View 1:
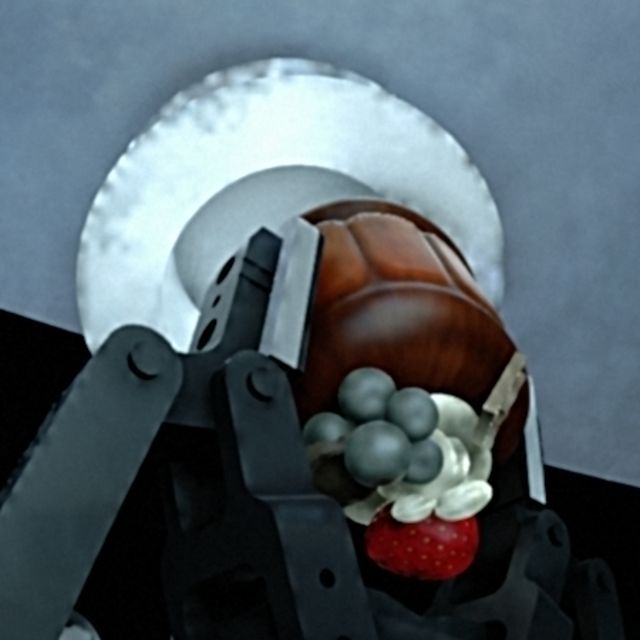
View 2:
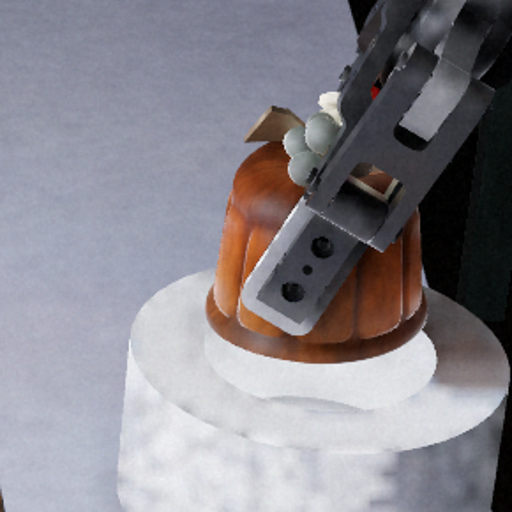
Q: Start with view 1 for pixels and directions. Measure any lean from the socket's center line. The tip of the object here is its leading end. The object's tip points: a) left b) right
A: a
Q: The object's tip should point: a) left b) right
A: b
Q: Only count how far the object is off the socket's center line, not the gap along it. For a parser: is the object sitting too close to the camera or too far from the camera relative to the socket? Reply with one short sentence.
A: It is too far from the camera.
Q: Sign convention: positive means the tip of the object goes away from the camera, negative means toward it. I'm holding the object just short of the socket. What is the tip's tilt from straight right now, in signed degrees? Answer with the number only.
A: 2
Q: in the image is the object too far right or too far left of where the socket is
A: too far right
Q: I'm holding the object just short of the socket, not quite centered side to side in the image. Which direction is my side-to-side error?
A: Rightward.
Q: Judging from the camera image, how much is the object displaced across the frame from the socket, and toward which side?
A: 12.1 mm toward the right
